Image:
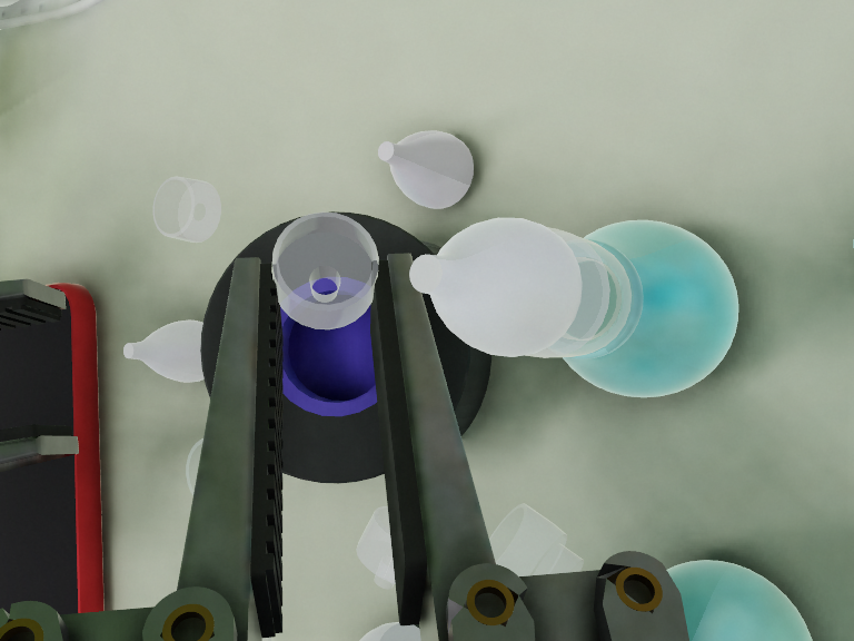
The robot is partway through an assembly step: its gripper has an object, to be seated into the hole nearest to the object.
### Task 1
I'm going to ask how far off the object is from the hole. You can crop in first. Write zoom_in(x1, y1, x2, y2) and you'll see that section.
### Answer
zoom_in(150, 60, 550, 460)
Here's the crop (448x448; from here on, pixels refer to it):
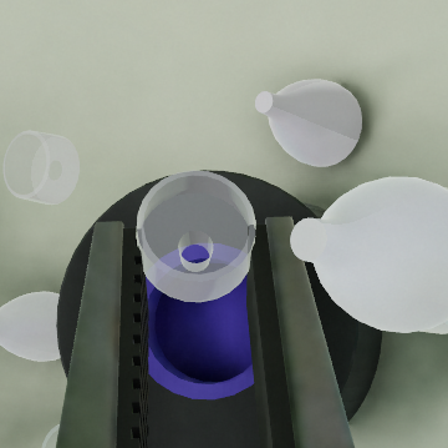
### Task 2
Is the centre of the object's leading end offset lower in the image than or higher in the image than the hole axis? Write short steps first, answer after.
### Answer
Leading end at [195, 258], hole at [206, 320]
Gap along the axis ≈ 15.0 mm
Pushed straight in, it lands at [207, 265]
Its miss has a component of 55.3 px toward the top of the picture
Scale that way ≈ 5.13 px/mm
Offset = 55.3 / 5.13 = 10.8 mm
Answer: higher
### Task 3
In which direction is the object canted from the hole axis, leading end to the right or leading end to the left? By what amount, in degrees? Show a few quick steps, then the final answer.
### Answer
Leading end at [195, 258]
10 mm back along its center line: [196, 238]
If it were straight, that would be at [185, 252]
The difference has a component of 9.7 px to the right
At about 5.92 px/mm, that's 9.7 / 5.92 = 1.6 mm
Its rear end leans asin(1.6 / 10) = 9° that way, so its leading end points to the left
Answer: left, 9°
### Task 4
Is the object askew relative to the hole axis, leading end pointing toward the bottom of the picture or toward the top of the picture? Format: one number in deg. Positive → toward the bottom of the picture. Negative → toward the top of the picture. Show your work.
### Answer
Leading end at [195, 258]
10 mm back along its center line: [196, 238]
If it were straight, that would be at [185, 252]
The difference has a component of 13.8 px toward the top of the picture
At about 5.93 px/mm, that's 13.8 / 5.93 = 2.3 mm
Its rear end leans asin(2.3 / 10) = 13° that way, so its leading end points toward the bottom of the picture
Answer: 13
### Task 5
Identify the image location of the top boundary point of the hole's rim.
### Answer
[206, 257]
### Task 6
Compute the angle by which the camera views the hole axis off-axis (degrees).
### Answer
8°
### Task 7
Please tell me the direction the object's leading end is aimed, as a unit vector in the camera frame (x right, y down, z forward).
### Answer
[-0.13, 0.29, 0.95]
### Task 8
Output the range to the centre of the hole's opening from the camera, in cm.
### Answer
17.8 cm
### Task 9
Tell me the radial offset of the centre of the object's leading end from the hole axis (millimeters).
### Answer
10.8 mm
